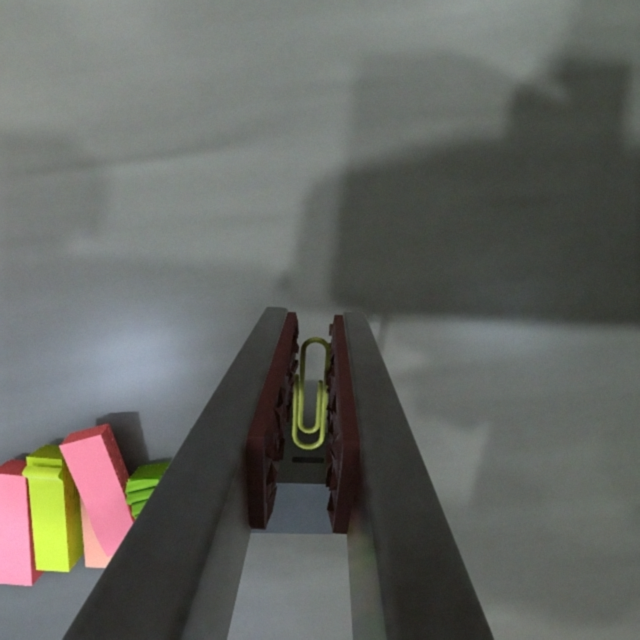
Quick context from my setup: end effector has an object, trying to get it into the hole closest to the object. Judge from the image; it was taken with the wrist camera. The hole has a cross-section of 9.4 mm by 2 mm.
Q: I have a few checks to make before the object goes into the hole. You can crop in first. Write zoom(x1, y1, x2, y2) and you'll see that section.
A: zoom(250, 340, 420, 510)
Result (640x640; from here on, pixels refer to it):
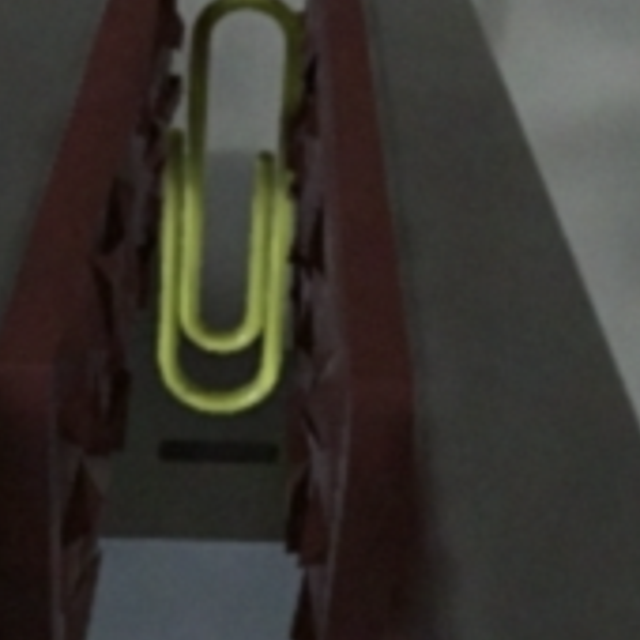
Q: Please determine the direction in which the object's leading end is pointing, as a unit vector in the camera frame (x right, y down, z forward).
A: [-0.06, 0.94, 0.34]
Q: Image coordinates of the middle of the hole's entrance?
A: [218, 451]
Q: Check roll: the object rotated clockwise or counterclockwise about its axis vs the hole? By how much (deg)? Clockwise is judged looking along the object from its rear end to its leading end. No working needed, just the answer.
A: 3.0 degrees clockwise
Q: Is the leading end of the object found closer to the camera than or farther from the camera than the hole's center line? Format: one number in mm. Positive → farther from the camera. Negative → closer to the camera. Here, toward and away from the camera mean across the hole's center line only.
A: -2
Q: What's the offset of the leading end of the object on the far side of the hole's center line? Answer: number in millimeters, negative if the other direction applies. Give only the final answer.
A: -2
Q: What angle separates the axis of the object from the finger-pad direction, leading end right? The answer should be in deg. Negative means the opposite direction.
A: 0.0
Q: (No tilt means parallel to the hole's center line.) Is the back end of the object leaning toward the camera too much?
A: No
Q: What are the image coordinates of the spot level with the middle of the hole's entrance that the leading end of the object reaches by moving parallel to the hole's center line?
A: [213, 472]
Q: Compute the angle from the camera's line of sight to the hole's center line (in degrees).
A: 40.5
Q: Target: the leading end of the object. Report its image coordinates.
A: [217, 408]
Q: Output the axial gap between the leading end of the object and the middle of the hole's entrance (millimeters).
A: 6
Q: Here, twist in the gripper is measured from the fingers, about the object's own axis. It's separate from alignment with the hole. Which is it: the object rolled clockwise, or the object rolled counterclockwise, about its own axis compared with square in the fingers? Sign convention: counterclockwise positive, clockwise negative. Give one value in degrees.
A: -0.6
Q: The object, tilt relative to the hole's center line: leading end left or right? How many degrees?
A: 0.3 degrees right
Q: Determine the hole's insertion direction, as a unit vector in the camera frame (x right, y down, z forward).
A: [-0.06, 0.92, 0.40]
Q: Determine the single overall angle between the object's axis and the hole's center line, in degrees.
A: 3.9
